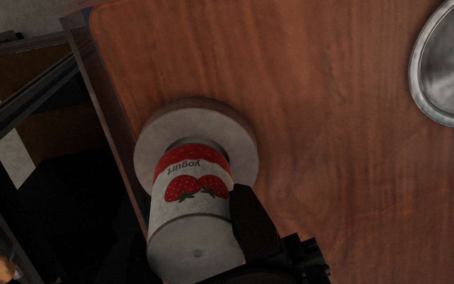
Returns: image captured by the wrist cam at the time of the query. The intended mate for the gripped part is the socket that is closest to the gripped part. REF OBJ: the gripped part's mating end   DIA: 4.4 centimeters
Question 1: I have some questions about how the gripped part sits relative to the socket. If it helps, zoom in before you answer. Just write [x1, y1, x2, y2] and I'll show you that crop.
[60, 34, 310, 284]
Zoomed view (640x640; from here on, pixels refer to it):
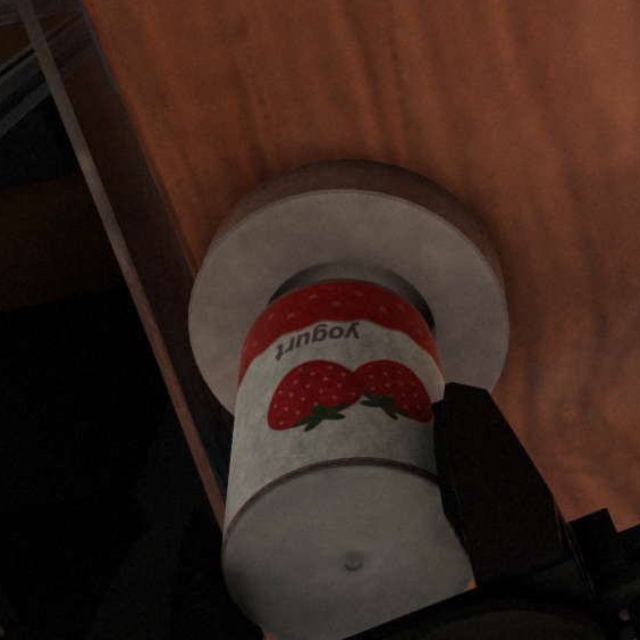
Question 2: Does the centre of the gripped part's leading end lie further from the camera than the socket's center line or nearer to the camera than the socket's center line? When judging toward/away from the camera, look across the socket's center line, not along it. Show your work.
Leading end at [339, 359], socket at [349, 337]
Gap along the axis ≈ 28.6 mm
Pushed straight in, it lands at [348, 296]
Its miss has a component of 41.0 px nearer to the camera
Scale that way ≈ 3.34 px/mm
Offset = 41.0 / 3.34 = 12.3 mm
Answer: Nearer
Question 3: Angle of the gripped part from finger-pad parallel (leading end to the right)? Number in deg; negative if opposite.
0
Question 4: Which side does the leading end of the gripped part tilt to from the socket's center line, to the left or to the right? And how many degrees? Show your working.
Leading end at [339, 359]
50 mm back along its center line: [350, 521]
If it were straight, that would be at [316, 516]
The difference has a component of 34.2 px to the right
At about 5.57 px/mm, that's 34.2 / 5.57 = 6.1 mm
Its back end leans asin(6.1 / 50) = 7° that way, so its leading end points to the left
Answer: Left, 7 degrees
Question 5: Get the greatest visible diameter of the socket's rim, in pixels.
175 px
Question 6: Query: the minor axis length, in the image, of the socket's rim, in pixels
147 px
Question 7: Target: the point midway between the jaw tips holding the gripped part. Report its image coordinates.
[346, 494]
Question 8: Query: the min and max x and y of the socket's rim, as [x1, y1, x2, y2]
[261, 260, 436, 408]
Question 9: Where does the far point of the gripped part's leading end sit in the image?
[329, 434]
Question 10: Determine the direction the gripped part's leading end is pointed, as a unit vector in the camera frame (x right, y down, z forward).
[-0.12, -0.51, 0.85]
